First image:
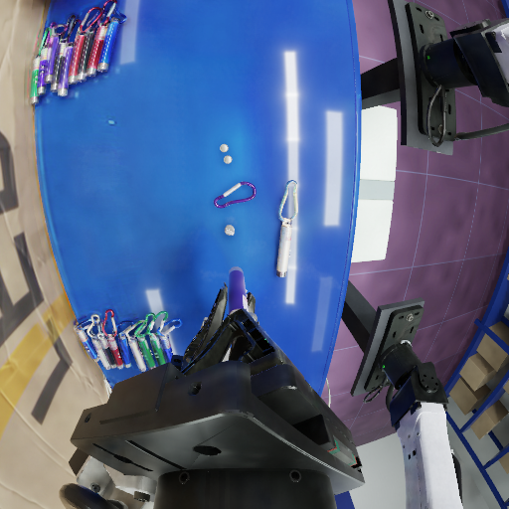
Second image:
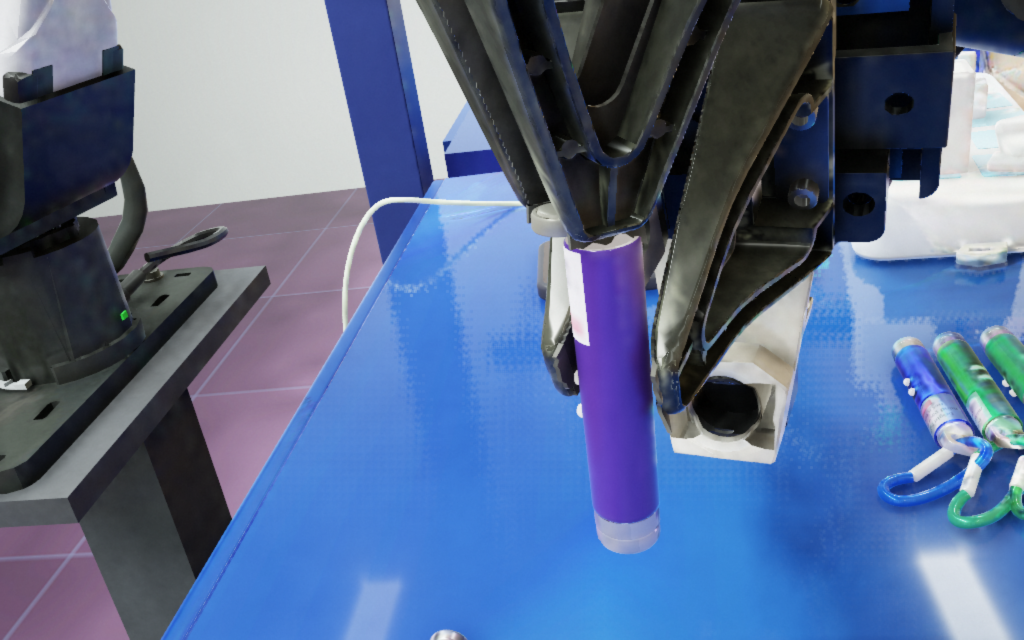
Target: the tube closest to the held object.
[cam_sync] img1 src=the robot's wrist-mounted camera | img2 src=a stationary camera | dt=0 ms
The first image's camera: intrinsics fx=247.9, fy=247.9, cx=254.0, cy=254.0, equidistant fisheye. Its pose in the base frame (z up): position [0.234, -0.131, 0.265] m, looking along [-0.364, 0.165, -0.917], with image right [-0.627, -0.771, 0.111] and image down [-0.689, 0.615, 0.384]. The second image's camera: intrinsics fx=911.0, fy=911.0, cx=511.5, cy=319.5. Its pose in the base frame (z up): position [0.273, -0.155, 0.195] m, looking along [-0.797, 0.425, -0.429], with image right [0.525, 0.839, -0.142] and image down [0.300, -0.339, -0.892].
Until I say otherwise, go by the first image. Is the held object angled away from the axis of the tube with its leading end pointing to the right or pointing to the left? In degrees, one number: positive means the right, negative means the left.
5
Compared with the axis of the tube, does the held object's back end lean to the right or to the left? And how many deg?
left, 5°
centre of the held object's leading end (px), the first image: [250, 317]
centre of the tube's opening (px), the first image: [238, 316]
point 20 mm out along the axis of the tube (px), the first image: [240, 337]
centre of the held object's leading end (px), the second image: [558, 228]
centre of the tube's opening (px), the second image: [602, 236]
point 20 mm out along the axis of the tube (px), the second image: [589, 115]
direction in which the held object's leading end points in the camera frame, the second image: [0.05, 0.90, 0.44]
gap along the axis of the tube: 2.4 mm
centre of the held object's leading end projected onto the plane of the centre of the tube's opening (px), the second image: [560, 241]
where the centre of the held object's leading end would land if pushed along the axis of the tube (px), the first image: [249, 315]
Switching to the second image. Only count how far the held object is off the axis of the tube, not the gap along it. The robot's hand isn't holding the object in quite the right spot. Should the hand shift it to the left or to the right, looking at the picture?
It should shift it to the right.
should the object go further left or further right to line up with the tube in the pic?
further right
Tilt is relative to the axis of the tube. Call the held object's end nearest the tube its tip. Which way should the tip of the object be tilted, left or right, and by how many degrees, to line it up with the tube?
Right, 5 degrees
